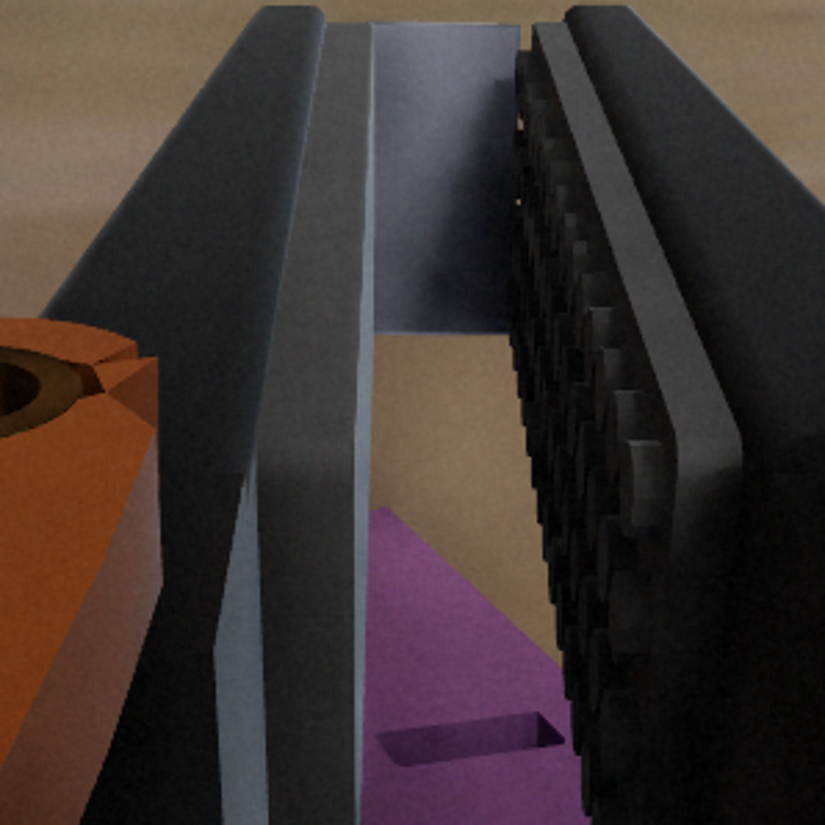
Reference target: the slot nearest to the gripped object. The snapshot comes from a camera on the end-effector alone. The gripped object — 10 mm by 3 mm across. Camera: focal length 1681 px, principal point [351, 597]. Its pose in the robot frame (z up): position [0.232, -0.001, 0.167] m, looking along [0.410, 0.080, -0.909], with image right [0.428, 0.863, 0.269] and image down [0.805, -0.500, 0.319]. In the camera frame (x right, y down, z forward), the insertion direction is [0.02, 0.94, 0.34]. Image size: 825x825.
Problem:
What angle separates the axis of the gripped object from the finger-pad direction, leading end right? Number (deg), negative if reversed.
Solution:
0

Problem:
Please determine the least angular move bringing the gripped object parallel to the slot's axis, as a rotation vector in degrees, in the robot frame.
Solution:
[4, 9, 4]

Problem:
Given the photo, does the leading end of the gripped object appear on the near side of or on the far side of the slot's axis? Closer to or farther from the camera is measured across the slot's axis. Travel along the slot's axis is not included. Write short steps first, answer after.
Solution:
Leading end at [437, 335], slot at [470, 738]
Gap along the axis ≈ 30.3 mm
Pushed straight in, it lands at [439, 747]
Its miss has a component of 8.6 px to the near side
Scale that way ≈ 5.68 px/mm
Offset = 8.6 / 5.68 = 1.5 mm
So: Near side

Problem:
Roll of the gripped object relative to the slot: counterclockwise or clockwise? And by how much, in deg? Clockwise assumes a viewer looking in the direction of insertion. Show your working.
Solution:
Across its leading end, its midline runs from [363, 335] to [511, 335]
Matched to the slot, that would run from [366, 335] to [507, 335]
So it's rolled about 10° clockwise
So: Clockwise, 10°

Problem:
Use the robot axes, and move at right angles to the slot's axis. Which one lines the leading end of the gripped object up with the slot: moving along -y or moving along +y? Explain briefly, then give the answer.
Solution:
Move right ≈ 2.3 mm, along [0.40, 0.86, 0.32]
Move to the far side ≈ 1.5 mm, along [0.14, 0.29, -0.95]
y: 2.3 × 0.86 + 1.5 × 0.29 = 2.4 mm
So: +y

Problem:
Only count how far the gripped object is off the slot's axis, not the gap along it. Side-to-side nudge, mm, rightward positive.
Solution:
2.3 mm

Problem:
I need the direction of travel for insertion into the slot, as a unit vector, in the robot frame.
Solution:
[0.90, -0.43, 0.00]

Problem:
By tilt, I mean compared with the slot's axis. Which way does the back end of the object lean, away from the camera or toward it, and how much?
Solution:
Away from the camera, 10 degrees.

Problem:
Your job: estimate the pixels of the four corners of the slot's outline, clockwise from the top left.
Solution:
[372, 733], [538, 711], [569, 743], [397, 767]

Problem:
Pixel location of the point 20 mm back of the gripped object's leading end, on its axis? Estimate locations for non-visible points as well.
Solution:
[441, 25]

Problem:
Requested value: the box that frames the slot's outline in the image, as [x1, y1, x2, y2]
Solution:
[372, 711, 569, 767]

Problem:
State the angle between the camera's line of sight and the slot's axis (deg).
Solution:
66°

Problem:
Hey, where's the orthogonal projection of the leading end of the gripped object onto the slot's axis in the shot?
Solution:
[472, 331]
